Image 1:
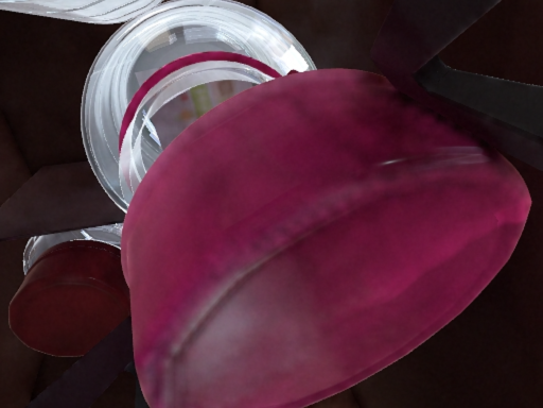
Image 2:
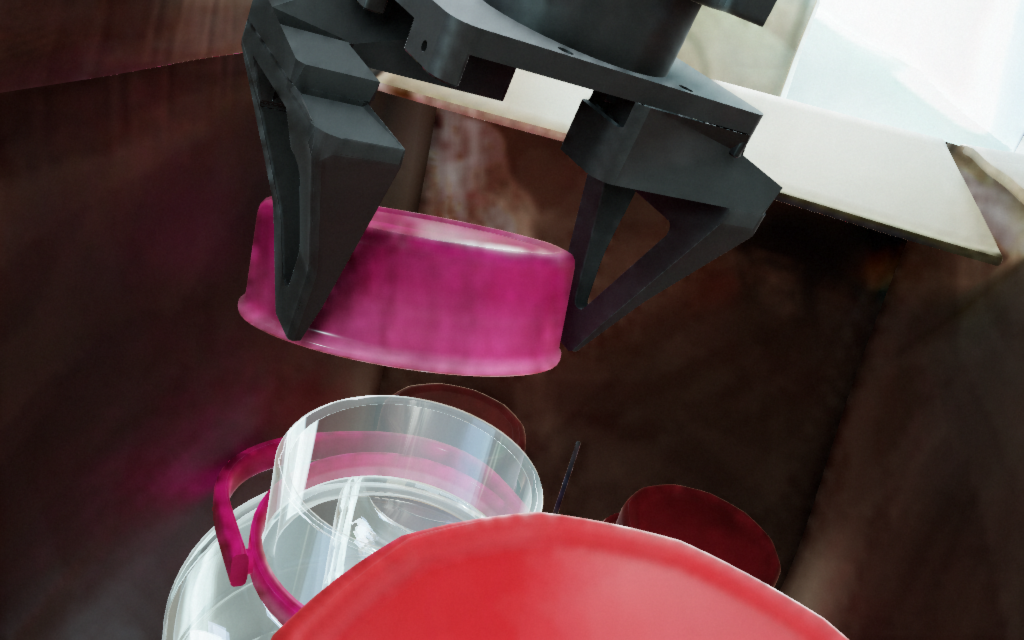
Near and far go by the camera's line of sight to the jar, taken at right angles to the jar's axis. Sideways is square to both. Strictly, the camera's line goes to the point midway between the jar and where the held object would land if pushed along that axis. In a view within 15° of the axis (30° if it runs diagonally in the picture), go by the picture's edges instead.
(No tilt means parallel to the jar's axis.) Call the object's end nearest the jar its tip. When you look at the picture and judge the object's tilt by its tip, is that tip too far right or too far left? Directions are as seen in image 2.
The tip is too far right.
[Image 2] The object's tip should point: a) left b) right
a
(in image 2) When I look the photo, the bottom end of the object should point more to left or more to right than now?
left
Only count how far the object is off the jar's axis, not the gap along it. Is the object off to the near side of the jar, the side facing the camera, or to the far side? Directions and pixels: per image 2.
far
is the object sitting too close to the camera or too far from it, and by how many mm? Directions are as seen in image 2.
too far from the camera, 4 mm
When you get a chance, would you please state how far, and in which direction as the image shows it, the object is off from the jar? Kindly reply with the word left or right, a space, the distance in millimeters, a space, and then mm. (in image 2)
left 14 mm
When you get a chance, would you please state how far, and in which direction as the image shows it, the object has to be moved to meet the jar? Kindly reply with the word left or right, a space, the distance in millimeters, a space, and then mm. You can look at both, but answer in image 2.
right 14 mm
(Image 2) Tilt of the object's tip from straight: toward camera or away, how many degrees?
Toward, 15°
